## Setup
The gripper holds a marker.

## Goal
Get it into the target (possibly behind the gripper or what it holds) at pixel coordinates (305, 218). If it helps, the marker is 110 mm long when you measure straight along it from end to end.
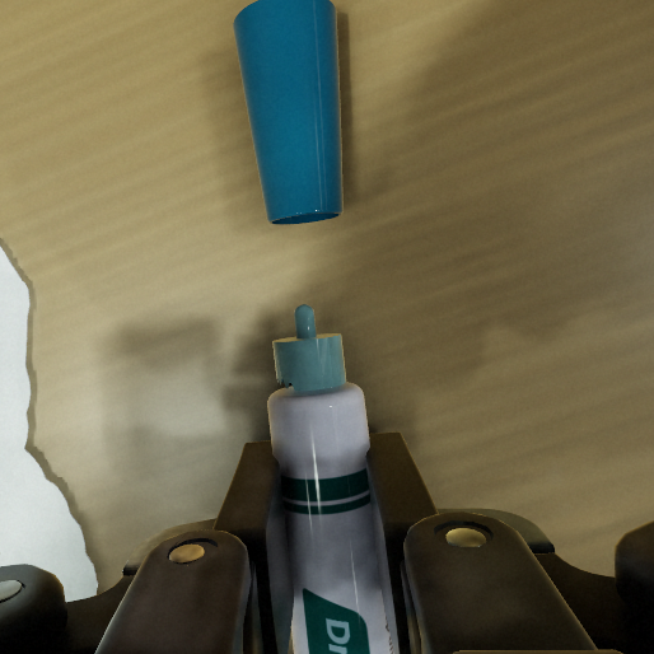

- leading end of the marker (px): (302, 303)
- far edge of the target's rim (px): (305, 222)
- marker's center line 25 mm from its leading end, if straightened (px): (318, 449)
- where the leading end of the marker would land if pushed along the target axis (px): (293, 218)

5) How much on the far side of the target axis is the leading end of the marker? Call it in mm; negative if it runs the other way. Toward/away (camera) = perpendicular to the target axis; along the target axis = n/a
-2.1

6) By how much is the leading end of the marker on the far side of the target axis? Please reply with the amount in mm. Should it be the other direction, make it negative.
-2.1

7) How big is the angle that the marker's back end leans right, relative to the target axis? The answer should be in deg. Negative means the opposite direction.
+1

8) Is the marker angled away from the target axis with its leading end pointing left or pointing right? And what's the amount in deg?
1° left
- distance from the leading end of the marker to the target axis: 2.8 mm
